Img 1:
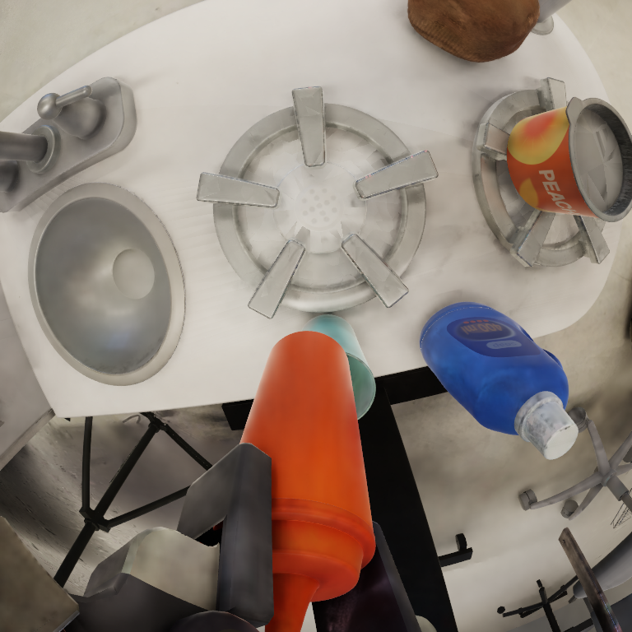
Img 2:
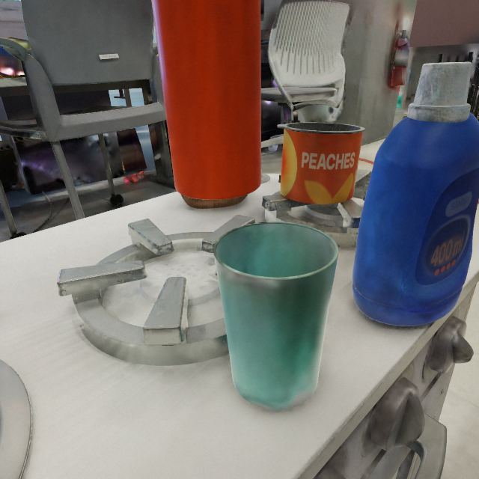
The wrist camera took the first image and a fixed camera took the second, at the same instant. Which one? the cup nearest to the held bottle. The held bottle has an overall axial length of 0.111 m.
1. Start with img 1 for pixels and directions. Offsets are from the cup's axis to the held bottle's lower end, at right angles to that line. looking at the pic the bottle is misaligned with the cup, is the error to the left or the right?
to the left
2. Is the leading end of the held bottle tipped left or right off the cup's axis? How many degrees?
0°
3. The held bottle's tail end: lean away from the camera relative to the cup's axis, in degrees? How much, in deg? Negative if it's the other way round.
1
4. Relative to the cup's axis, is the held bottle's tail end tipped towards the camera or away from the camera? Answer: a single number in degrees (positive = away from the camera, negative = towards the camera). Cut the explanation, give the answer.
1
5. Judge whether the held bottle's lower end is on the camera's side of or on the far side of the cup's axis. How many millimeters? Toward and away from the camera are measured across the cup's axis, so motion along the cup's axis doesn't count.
24.5 mm to the camera's side
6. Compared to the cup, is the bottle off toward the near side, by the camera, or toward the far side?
Toward the near side, 24.5 mm.
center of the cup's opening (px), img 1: (329, 392)
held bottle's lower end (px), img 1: (307, 367)
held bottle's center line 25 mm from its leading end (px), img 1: (305, 401)
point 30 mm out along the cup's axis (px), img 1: (331, 429)
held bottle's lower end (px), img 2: (218, 185)
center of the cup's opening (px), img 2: (274, 245)
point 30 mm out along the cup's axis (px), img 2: (275, 168)
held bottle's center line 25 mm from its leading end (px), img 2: (214, 119)
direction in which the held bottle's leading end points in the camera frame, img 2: [0.03, 0.89, 0.45]
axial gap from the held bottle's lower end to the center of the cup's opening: 19.6 mm
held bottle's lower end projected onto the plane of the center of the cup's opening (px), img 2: (221, 230)
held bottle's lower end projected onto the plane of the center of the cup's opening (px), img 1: (309, 348)
